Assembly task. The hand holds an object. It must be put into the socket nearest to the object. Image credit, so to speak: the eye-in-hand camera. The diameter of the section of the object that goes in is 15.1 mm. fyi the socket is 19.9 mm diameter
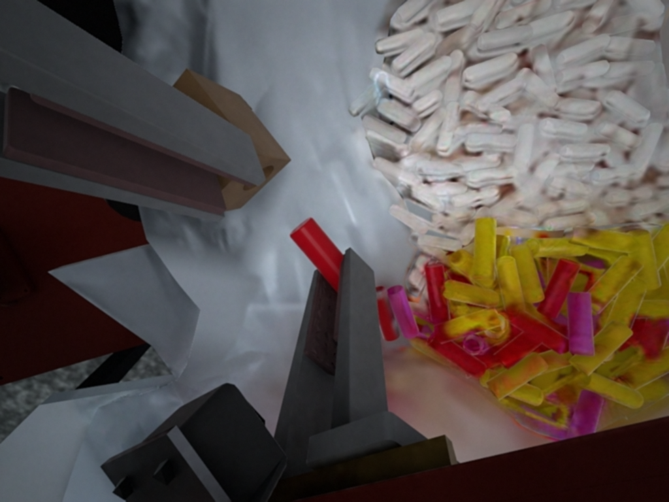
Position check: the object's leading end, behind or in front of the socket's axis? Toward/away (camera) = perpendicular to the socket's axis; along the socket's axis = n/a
In front
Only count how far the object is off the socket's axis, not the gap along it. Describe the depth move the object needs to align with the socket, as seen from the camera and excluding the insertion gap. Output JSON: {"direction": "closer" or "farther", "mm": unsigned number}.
{"direction": "farther", "mm": 7.3}
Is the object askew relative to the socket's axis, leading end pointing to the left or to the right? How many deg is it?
Left, 1.5°
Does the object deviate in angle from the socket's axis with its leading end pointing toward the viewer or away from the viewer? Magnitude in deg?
Toward, 10.9°
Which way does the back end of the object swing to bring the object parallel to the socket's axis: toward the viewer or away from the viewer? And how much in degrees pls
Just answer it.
Toward, 10.9°
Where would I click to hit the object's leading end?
[300, 225]
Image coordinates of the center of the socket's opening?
[258, 178]
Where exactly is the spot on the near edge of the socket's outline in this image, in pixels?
[254, 173]
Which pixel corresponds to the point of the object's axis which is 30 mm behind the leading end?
[337, 269]
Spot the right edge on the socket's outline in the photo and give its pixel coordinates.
[273, 166]
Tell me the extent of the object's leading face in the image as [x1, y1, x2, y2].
[288, 216, 311, 235]
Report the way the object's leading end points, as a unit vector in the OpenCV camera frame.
[-0.62, -0.75, -0.24]
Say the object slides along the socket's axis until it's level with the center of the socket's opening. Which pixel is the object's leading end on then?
[258, 173]
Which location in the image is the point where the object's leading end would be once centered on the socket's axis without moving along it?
[298, 228]
